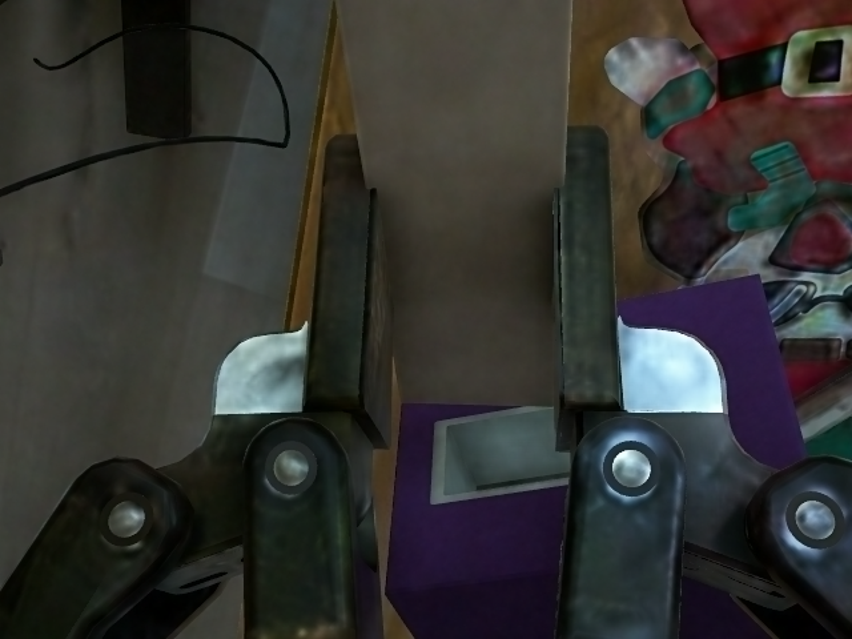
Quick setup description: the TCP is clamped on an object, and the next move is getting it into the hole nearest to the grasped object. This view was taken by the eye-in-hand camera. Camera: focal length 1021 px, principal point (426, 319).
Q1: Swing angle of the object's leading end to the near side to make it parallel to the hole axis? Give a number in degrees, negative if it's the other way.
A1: 10
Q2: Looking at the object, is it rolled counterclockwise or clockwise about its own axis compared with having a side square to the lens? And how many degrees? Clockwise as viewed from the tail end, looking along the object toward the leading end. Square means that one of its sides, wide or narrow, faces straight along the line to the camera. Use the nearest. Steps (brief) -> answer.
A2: Across its leading end, its midline runs from (404, 366) to (555, 370)
Square to the camera, that would run from (404, 372) to (554, 364)
So it's rolled about 5° clockwise
=> clockwise, 5°
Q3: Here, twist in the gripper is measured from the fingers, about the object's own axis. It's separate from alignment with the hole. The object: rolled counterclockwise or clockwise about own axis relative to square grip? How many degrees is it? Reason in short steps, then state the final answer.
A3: Across its leading end, its midline runs from (404, 366) to (555, 370)
Square in the fingers, that would run from (404, 368) to (555, 368)
So it's rolled about 2° clockwise
=> clockwise, 2°
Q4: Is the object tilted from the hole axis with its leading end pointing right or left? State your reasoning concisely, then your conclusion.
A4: Leading end at (479, 368)
50 mm back along its center line: (466, 131)
If it were straight, that would be at (372, 119)
The difference has a component of 79.6 px right
At about 7.84 px/mm, that's 79.6 / 7.84 = 10.2 mm
Its tail end leans asin(10.2 / 50) = 12° that way, so its leading end points left
=> left
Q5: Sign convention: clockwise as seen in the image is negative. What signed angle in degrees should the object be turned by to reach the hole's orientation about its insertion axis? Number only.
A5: 3
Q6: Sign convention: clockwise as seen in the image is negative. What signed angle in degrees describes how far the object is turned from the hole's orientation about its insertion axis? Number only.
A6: -3
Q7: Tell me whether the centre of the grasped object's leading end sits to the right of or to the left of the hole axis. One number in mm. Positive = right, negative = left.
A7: 0.0
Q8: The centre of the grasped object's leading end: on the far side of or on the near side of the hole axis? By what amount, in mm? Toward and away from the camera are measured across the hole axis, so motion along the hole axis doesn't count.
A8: far side, 0.5 mm
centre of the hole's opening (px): (513, 449)
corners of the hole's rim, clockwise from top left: (446, 425), (582, 403), (587, 474), (443, 496)
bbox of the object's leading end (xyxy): [400, 331, 555, 408]
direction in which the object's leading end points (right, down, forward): [0.07, 0.63, 0.77]
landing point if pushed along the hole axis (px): (513, 447)
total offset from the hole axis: 0.5 mm
